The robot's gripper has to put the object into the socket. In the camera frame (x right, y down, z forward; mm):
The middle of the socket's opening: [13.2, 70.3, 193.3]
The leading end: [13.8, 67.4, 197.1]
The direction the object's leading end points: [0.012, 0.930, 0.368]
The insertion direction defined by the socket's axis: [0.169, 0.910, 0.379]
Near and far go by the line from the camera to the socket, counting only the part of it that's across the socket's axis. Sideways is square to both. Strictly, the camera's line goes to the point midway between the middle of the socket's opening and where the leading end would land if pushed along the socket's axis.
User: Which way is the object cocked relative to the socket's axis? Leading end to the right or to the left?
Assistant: Left
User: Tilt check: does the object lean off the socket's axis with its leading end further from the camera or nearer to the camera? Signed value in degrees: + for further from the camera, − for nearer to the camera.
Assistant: 0
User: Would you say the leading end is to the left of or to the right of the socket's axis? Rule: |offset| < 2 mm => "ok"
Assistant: ok
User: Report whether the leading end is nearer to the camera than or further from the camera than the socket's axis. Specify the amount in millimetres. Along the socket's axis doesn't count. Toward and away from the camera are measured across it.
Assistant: Further, 5 mm
